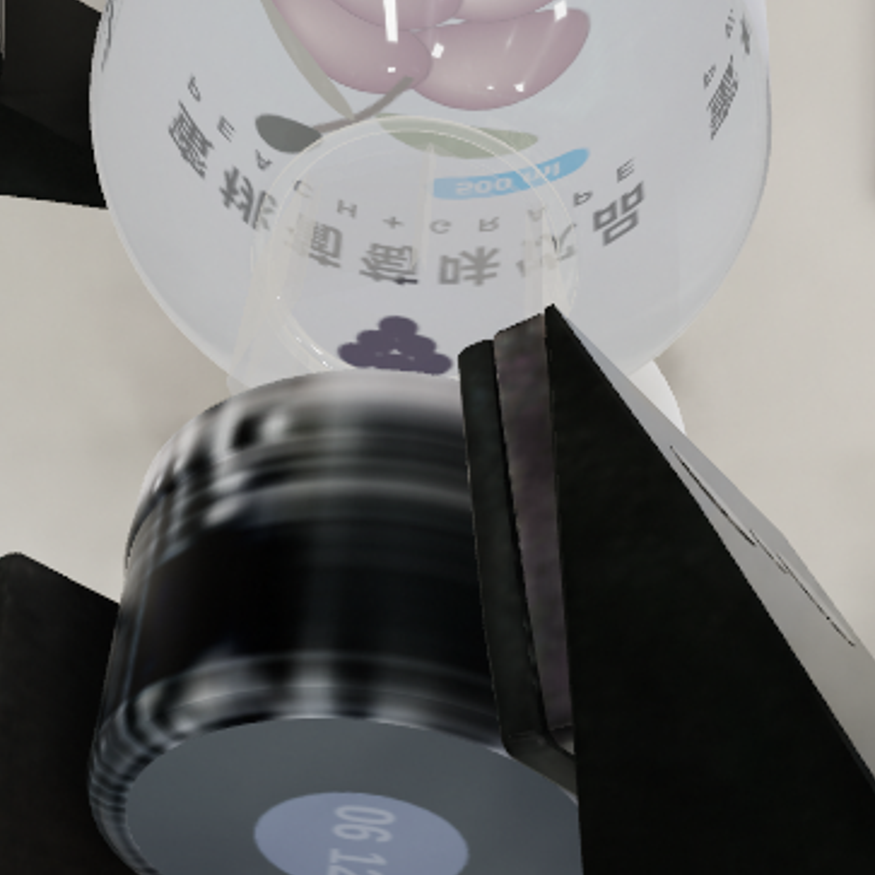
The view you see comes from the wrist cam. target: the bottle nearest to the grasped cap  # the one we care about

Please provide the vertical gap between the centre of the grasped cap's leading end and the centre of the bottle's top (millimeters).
23.3

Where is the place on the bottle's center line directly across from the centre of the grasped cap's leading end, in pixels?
(378, 626)

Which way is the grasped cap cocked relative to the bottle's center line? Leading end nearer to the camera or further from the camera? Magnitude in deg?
8° nearer

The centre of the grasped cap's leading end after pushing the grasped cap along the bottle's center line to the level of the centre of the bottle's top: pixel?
(412, 330)

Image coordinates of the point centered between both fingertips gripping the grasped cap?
(367, 556)

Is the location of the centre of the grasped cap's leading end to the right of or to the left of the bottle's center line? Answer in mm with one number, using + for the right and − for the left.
0.4

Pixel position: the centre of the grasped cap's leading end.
(392, 550)

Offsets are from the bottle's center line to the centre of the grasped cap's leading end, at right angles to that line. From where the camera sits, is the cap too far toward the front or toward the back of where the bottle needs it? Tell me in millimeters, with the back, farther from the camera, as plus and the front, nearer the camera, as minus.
-6.9 mm

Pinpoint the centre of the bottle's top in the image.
(399, 404)
